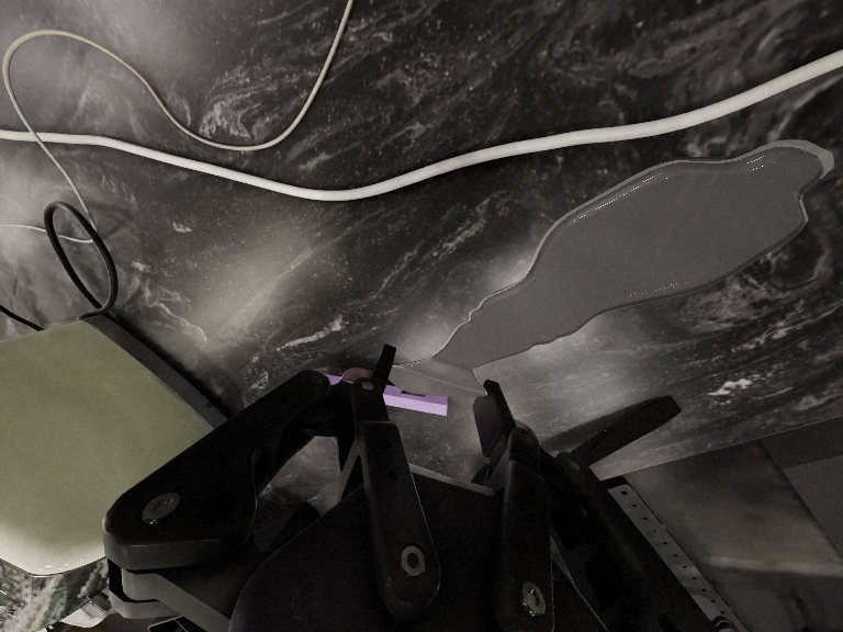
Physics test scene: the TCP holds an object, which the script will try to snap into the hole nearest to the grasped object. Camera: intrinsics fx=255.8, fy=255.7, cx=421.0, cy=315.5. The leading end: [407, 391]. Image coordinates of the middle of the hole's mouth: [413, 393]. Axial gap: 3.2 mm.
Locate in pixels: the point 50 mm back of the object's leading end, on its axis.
[418, 383]
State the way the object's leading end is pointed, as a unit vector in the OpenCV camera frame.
[-0.22, 0.38, 0.90]
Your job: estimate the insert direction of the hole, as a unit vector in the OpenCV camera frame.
[0.05, 0.62, 0.78]
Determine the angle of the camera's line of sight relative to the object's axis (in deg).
12°
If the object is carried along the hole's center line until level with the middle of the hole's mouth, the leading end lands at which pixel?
[407, 392]
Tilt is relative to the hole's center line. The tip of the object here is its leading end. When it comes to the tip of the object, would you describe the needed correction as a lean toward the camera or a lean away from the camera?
Toward
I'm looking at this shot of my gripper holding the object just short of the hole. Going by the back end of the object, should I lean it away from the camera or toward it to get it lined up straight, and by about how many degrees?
Away from the camera, 19°
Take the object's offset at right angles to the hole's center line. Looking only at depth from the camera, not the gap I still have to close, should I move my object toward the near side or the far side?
Toward the near side.
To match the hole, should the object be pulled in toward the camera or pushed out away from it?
Pulled in
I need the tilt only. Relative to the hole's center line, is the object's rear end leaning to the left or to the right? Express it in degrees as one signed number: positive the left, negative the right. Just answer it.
-12
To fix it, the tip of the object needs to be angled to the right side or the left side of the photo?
It needs to be angled to the right side.
